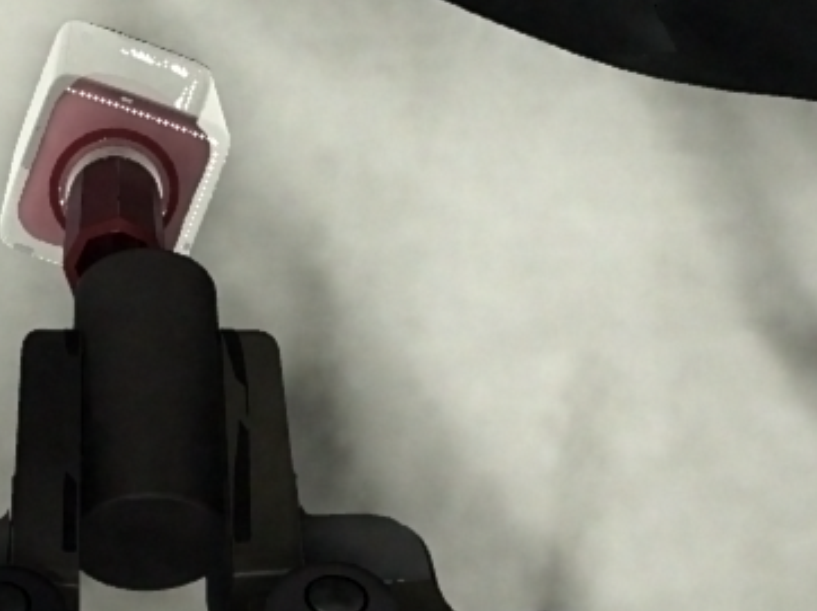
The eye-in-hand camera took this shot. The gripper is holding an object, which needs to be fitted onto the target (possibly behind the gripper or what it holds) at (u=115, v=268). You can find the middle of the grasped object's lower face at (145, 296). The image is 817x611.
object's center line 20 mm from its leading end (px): (148, 431)
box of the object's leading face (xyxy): [74, 245, 216, 343]
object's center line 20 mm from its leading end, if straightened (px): (149, 363)

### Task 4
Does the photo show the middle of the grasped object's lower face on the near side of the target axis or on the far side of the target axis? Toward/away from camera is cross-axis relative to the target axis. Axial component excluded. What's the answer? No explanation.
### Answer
far side

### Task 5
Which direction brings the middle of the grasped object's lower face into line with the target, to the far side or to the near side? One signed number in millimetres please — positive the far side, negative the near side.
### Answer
-2
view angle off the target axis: 19.8 degrees

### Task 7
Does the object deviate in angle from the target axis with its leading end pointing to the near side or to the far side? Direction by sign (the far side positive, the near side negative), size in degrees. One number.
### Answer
-26.0
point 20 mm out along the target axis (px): (116, 331)

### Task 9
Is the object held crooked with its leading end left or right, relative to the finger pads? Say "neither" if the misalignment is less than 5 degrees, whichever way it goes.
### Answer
neither
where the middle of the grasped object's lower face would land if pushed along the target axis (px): (144, 283)
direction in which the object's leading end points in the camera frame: [-0.06, -0.64, 0.77]
